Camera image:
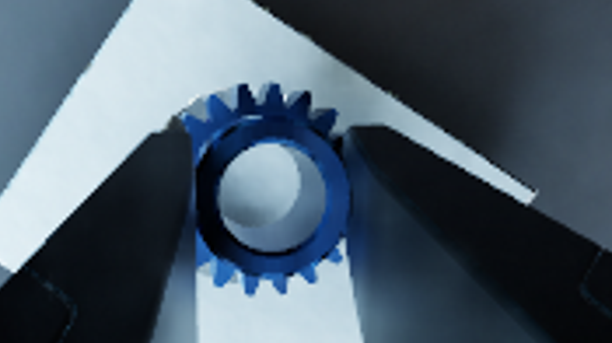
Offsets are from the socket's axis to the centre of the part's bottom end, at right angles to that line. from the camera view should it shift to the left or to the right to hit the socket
to the left

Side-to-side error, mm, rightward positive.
1 mm

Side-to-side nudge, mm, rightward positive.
-1 mm

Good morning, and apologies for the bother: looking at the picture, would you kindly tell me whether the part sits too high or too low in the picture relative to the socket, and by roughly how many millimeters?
Too high, by 1 mm

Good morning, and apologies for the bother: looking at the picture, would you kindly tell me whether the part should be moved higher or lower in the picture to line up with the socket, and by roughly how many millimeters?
Lower, by 1 mm

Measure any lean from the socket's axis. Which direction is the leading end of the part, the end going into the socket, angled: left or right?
left
